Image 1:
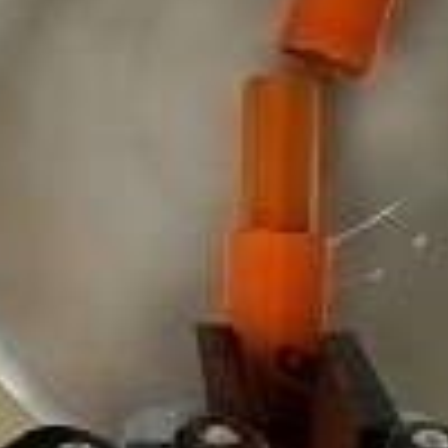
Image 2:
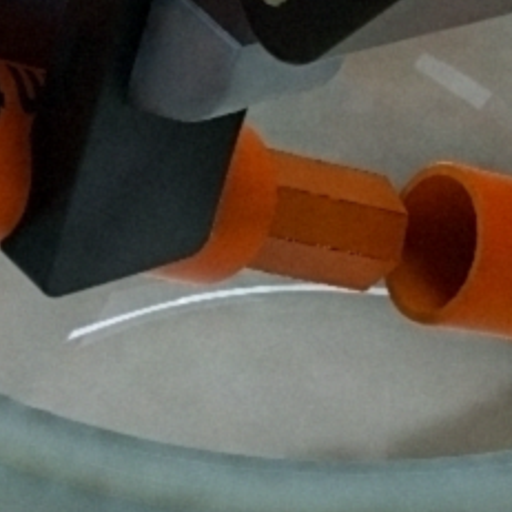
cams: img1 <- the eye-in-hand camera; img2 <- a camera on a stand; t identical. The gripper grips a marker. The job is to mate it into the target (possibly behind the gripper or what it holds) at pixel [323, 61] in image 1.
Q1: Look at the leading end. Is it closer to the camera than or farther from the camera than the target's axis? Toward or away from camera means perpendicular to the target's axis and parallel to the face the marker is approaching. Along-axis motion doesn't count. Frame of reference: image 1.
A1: farther
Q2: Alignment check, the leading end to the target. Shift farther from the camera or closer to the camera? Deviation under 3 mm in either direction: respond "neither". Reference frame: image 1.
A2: neither
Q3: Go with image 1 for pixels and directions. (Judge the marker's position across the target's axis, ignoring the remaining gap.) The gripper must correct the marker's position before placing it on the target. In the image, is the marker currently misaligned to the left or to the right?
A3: To the left
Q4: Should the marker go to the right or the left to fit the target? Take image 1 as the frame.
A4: It should go to the right.
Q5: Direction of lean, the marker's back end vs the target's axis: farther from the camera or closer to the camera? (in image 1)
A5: closer
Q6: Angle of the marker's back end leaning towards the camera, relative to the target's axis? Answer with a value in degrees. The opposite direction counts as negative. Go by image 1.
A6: 6
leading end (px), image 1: (282, 83)
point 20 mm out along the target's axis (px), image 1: (289, 170)
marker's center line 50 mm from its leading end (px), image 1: (271, 370)
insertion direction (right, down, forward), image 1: [0.30, -0.95, -0.08]
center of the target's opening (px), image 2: (432, 243)
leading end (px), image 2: (357, 231)
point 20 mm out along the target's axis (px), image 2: (283, 215)
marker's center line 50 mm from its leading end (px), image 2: (67, 167)
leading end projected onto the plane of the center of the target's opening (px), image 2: (397, 238)
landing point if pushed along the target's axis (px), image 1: (291, 53)
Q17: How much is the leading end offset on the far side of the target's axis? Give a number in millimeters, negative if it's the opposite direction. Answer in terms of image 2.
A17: 6.1
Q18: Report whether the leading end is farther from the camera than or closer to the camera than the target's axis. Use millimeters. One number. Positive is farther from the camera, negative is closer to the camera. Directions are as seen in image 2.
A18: 6.1
